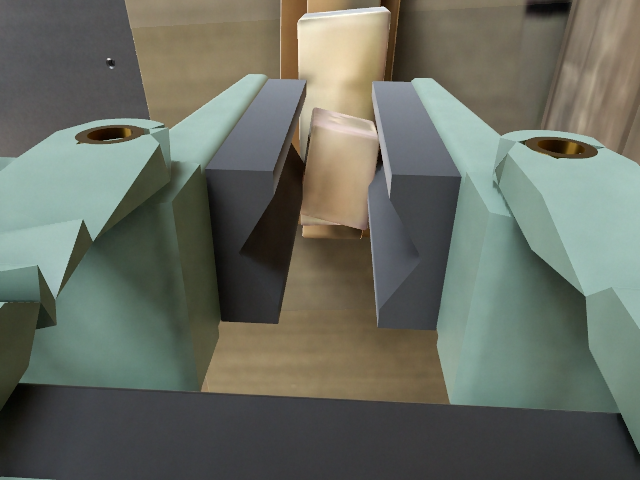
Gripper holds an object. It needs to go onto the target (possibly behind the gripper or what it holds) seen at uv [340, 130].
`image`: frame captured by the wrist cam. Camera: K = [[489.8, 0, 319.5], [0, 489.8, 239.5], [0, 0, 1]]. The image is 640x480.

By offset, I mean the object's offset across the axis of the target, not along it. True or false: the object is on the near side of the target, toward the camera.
False
